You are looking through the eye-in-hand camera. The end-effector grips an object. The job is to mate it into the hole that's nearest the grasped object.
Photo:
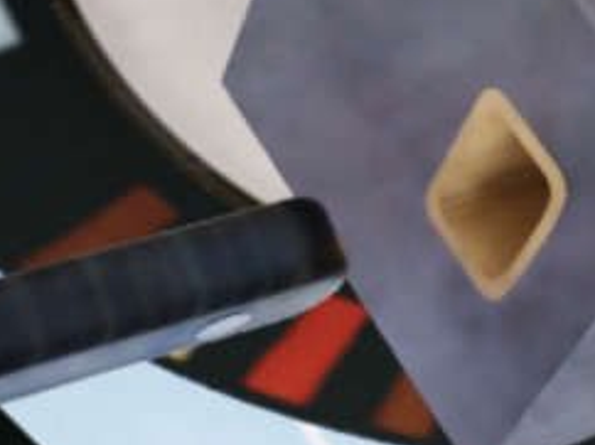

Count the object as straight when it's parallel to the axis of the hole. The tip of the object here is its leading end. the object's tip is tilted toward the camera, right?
yes
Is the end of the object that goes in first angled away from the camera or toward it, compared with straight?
toward
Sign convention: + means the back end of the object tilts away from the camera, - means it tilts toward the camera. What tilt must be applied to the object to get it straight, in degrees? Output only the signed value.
-3
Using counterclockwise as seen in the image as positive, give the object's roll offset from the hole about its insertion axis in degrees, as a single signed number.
-13
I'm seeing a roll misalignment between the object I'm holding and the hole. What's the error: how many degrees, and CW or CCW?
13° CW
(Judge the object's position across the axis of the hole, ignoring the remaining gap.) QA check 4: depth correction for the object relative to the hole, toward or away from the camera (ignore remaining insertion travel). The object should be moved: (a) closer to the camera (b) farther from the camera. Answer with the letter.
a
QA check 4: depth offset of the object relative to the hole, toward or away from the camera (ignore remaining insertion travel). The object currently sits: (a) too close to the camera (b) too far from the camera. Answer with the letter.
b
